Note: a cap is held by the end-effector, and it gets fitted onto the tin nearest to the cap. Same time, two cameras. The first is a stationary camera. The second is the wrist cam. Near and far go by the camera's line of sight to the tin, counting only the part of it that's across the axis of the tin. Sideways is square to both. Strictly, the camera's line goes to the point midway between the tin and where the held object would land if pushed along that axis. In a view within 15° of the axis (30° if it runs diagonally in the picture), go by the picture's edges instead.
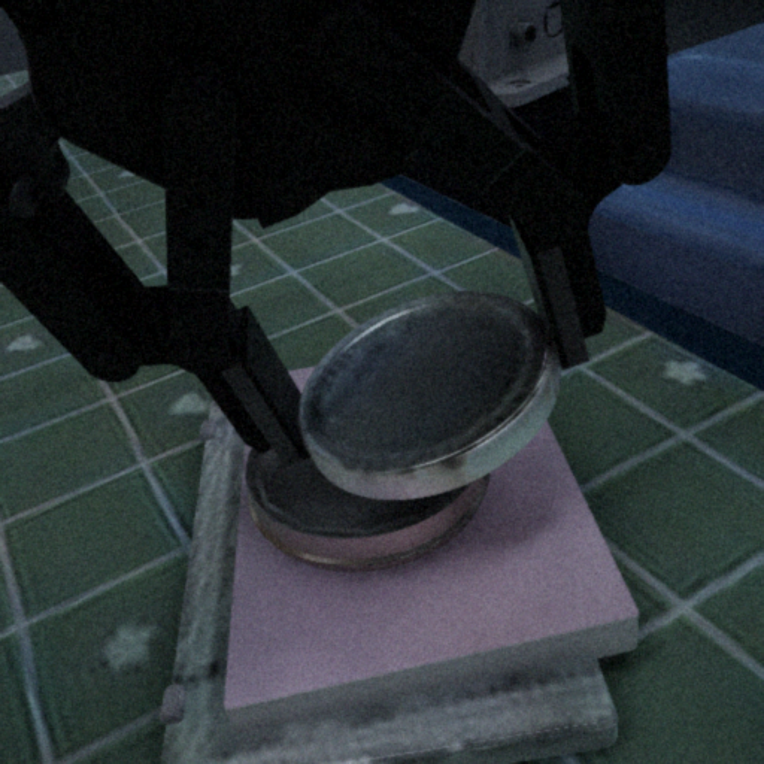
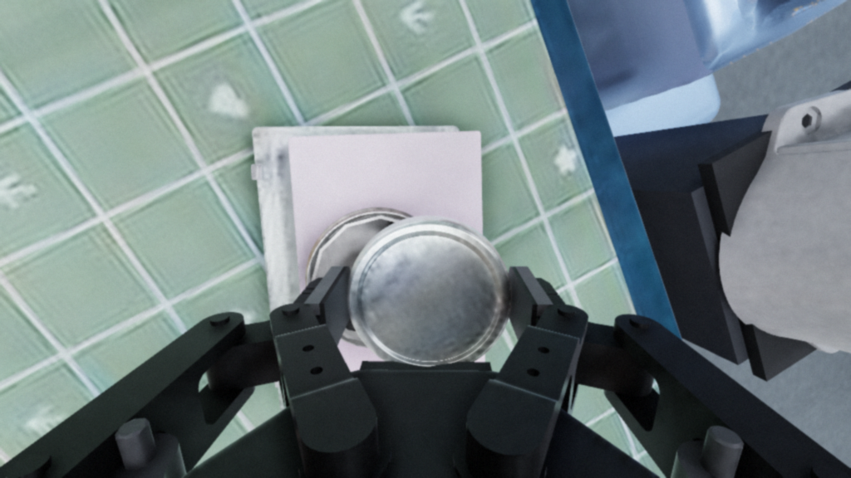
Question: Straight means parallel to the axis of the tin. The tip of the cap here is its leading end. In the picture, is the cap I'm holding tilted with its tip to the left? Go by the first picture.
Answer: No
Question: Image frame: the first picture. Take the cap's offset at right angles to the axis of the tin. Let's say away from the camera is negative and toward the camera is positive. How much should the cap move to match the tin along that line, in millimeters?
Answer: -2 mm
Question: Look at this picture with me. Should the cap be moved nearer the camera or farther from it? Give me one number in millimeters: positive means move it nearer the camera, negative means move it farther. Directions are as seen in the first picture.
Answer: -2 mm
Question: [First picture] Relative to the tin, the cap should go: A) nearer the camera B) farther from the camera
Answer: B
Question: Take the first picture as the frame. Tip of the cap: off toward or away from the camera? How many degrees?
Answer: Away, 3.3°
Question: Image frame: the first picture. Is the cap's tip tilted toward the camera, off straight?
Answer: No.
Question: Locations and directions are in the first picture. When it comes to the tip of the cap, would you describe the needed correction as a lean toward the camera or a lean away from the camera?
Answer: Toward
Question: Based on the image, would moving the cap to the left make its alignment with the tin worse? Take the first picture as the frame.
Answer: No
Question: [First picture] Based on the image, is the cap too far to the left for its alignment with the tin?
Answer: No
